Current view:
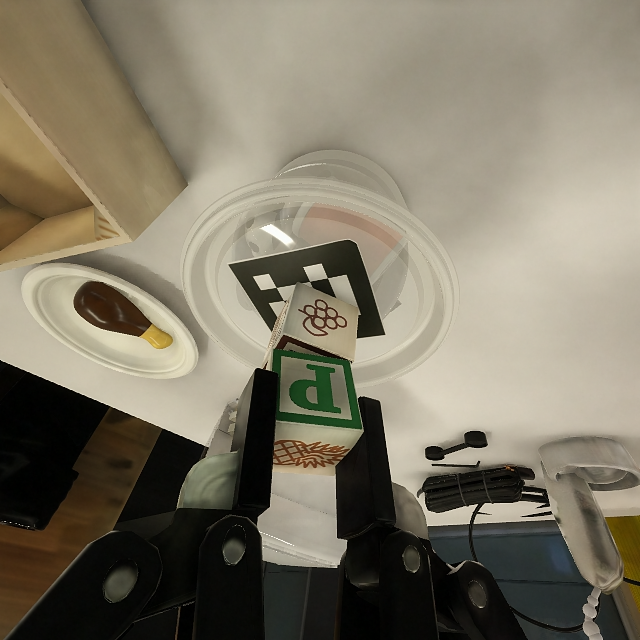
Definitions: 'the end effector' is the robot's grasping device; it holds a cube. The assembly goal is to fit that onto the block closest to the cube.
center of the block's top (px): (304, 367)
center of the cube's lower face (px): (302, 379)
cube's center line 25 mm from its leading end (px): (304, 439)
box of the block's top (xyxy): [258, 332, 355, 394]
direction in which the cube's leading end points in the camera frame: [-0.07, -0.63, 0.77]
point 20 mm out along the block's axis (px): (294, 413)
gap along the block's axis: 5.6 mm
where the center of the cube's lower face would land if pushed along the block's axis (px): (304, 367)
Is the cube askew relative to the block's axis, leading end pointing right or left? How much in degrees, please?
left, 11 degrees
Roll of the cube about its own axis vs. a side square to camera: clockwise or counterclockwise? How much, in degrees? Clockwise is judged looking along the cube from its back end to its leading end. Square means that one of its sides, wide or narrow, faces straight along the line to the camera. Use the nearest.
clockwise, 16 degrees
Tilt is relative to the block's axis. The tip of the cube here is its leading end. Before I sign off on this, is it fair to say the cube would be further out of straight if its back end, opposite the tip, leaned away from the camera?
No
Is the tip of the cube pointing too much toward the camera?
No
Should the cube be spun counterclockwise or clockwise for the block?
Clockwise
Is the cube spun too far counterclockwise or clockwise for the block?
Counterclockwise
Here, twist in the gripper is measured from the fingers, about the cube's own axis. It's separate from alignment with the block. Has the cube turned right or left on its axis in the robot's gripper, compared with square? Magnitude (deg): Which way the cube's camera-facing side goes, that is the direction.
left, 9 degrees
